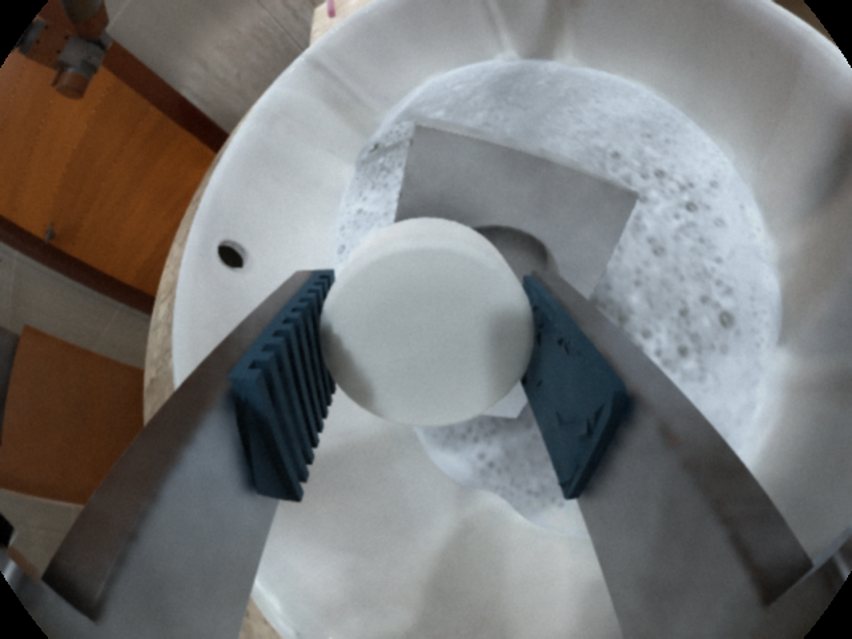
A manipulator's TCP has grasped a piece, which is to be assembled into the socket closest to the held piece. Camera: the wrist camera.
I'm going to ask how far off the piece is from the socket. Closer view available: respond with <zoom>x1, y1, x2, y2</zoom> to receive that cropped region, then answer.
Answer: <zoom>230, 40, 660, 470</zoom>
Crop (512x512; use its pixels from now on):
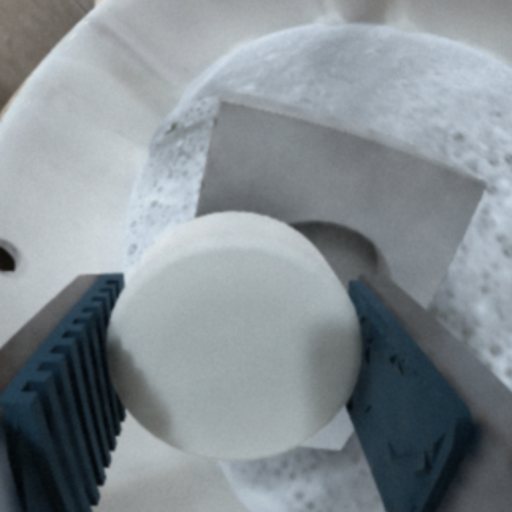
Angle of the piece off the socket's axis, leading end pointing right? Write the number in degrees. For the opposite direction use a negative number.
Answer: -2
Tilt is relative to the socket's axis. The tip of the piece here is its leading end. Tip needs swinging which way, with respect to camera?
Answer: Toward the camera.
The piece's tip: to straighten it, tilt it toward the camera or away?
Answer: Toward, by 13°.
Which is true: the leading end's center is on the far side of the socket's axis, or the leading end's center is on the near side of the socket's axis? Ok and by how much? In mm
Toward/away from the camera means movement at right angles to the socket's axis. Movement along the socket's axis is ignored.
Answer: Near side, 10 mm
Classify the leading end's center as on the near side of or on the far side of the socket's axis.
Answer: Near side
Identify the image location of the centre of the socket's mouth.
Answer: [309, 302]
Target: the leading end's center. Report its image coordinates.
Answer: [234, 314]
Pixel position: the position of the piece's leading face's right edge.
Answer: [337, 298]
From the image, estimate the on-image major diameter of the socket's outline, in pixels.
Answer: 173 px
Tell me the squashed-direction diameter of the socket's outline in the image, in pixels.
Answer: 143 px
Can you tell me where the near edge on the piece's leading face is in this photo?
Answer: [214, 211]
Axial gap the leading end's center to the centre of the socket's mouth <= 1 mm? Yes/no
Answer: No
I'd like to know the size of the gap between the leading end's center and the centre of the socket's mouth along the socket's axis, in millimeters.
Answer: 15 mm
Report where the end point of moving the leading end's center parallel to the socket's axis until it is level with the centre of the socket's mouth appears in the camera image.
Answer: [234, 276]
